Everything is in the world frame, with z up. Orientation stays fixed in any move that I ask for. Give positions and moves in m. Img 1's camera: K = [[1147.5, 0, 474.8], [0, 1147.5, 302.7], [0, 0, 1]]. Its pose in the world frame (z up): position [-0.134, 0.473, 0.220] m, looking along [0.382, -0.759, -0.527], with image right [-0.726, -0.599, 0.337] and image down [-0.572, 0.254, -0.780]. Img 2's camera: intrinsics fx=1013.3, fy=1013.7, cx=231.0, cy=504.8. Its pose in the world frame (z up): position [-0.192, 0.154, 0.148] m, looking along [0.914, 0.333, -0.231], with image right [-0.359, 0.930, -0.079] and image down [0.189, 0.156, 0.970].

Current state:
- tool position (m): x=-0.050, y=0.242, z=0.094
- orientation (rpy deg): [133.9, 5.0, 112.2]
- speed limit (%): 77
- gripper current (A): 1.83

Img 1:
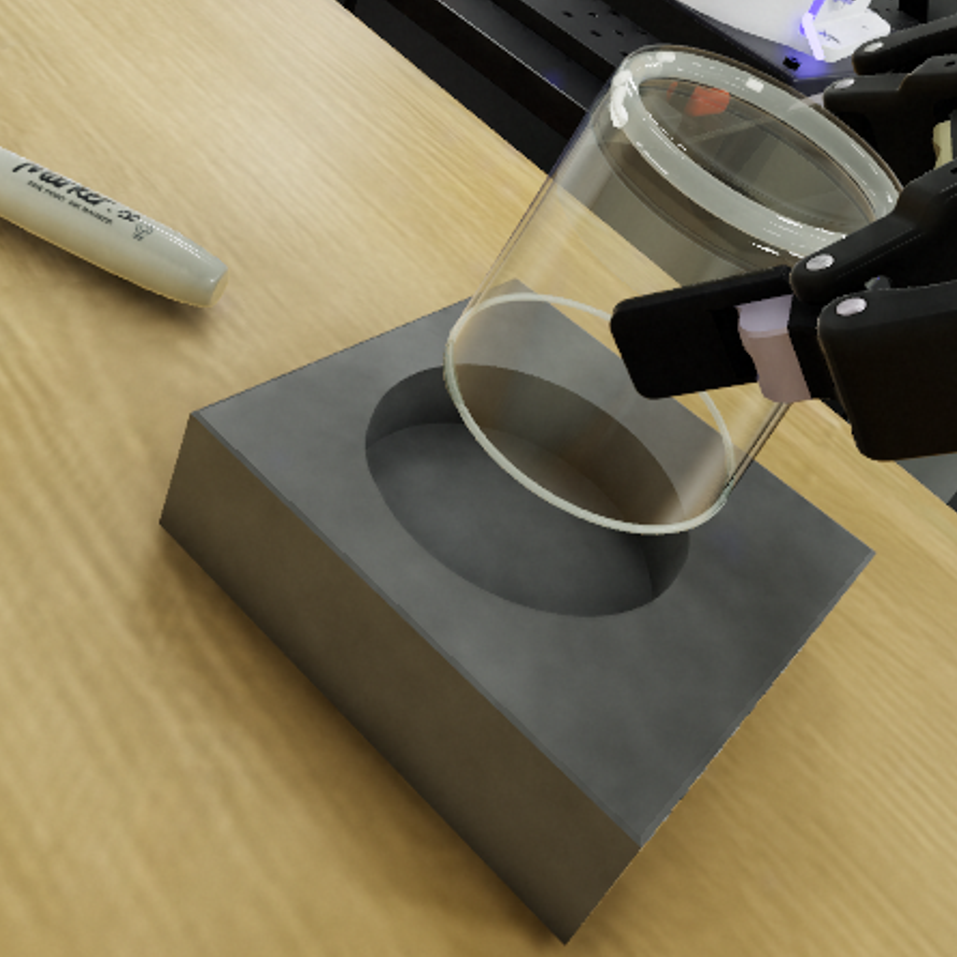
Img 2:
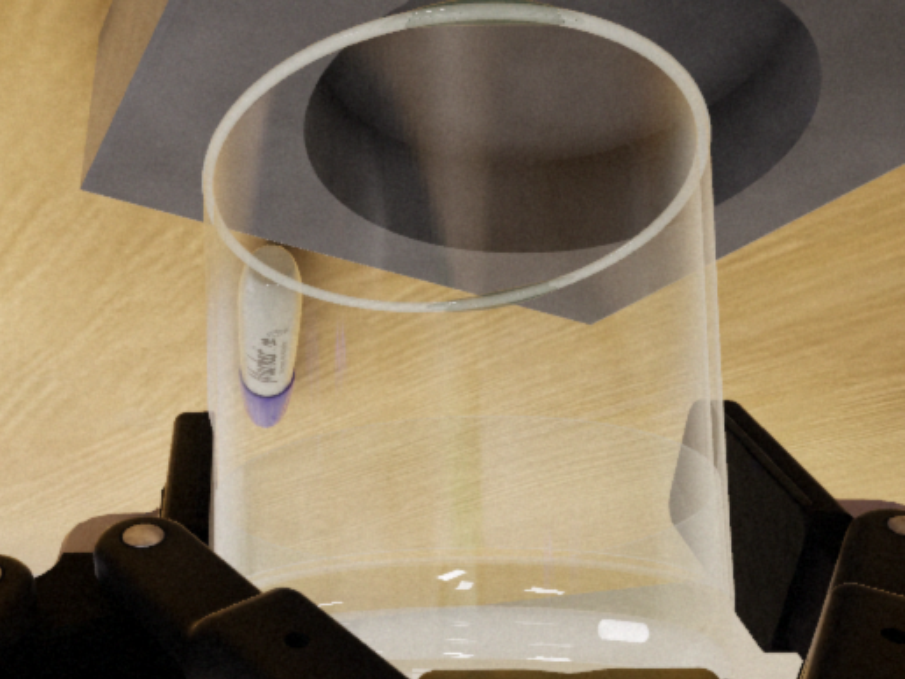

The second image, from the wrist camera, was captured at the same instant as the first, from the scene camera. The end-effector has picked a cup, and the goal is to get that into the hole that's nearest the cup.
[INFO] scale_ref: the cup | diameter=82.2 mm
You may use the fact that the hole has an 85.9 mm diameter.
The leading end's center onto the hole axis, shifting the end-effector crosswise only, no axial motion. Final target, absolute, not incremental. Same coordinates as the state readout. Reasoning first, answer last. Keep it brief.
Now at x=-0.050, y=0.242, z=0.094
Move by x=-0.001, y=0.020, z=0.000
x: -0.050 - 0.001 = -0.051
y: 0.242 + 0.020 = 0.262
z: 0.094 + 0.000 = 0.094
Answer: x=-0.051, y=0.262, z=0.094
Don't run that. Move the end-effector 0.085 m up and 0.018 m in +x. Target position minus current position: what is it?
x=0.018, y=0.000, z=0.085
